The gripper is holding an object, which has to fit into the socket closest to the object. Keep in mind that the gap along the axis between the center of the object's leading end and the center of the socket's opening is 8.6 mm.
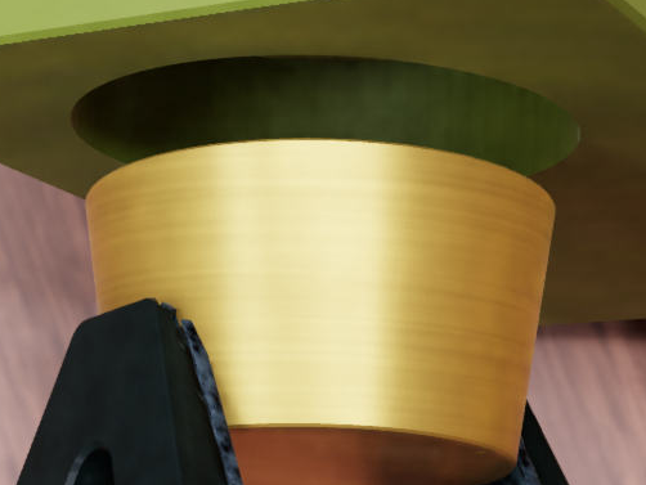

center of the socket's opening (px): (324, 133)
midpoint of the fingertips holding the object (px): (298, 348)
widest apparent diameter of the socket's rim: 507 px
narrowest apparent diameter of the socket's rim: 141 px
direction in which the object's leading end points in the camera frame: [0.02, -0.97, 0.26]
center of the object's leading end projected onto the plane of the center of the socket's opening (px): (322, 132)

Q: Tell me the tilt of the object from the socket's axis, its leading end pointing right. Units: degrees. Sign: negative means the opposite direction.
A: -1

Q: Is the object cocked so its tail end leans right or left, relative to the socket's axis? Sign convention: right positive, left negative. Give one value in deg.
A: 1

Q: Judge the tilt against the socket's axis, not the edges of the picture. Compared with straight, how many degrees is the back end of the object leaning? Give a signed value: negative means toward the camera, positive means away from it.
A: -2°

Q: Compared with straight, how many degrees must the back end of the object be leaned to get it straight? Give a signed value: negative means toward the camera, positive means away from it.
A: +2°

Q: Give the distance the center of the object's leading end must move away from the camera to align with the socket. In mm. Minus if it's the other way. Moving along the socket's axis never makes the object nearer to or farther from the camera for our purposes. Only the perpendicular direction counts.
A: 0
